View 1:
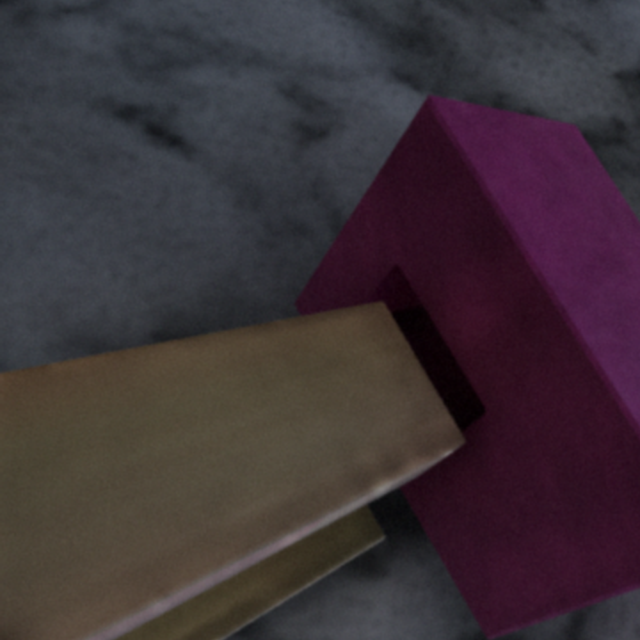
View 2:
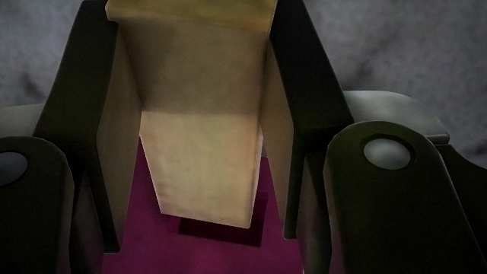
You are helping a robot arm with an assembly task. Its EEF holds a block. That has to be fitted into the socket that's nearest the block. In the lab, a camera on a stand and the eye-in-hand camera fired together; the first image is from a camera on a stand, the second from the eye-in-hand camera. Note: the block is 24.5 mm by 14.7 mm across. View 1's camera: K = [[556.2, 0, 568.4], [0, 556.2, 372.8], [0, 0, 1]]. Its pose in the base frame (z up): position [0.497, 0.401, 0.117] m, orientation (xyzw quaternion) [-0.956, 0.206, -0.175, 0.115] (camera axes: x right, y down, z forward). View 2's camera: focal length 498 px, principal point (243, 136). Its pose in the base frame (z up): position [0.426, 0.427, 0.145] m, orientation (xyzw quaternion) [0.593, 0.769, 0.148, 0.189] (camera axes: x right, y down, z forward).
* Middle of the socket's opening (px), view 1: (414, 363)
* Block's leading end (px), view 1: (401, 391)
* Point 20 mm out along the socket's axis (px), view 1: (292, 399)
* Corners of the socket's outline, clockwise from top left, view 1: (396, 262), (487, 411), (430, 456), (350, 321)
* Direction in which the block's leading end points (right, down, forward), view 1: [0.54, -0.26, 0.80]
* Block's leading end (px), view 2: (210, 197)
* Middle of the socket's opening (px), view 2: (219, 211)
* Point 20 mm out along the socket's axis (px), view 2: (219, 178)
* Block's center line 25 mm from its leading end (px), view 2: (207, 151)
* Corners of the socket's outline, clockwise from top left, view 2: (179, 178), (269, 193), (261, 247), (165, 231)
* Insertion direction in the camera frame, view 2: [-0.04, 0.54, 0.84]
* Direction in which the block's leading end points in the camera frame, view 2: [-0.03, 0.54, 0.84]
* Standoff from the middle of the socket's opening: 3 mm
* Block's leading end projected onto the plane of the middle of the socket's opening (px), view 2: (210, 201)
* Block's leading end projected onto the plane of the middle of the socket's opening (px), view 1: (415, 386)
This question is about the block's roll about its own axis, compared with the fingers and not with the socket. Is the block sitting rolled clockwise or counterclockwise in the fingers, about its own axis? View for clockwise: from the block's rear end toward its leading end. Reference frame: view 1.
Clockwise
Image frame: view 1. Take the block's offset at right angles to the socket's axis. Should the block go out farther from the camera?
No
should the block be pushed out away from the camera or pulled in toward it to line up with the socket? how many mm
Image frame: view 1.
pulled in toward the camera, 2 mm
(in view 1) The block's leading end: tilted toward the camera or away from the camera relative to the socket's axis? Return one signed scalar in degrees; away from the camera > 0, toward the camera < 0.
0.3
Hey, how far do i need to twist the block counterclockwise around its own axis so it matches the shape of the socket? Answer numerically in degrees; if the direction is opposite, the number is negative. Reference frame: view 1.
1.1
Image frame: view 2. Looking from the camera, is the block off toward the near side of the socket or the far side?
Far side
